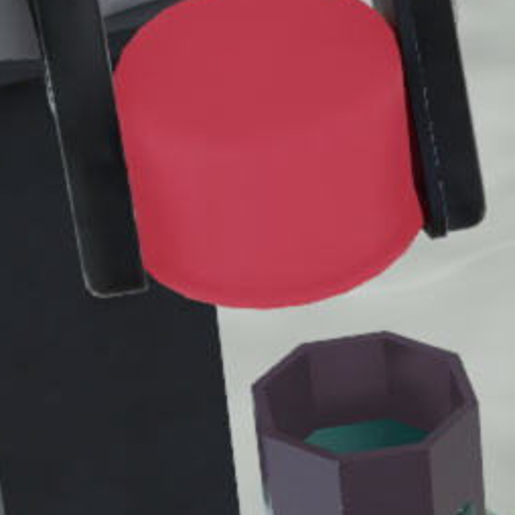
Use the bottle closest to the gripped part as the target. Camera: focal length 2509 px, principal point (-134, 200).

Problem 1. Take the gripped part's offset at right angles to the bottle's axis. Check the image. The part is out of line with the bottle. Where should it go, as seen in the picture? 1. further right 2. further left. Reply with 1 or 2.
1

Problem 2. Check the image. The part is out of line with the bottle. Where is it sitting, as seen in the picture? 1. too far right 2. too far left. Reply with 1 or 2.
2

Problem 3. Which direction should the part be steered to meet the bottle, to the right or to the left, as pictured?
It should be steered to the right.

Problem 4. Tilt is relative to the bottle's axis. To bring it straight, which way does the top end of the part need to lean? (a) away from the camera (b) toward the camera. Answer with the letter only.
a

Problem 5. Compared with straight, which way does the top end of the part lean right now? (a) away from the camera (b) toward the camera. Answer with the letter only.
b

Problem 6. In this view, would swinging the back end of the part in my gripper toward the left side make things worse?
Yes

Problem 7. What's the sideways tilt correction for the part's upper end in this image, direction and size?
Right, 2°

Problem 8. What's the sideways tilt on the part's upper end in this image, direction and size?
Left, 2°
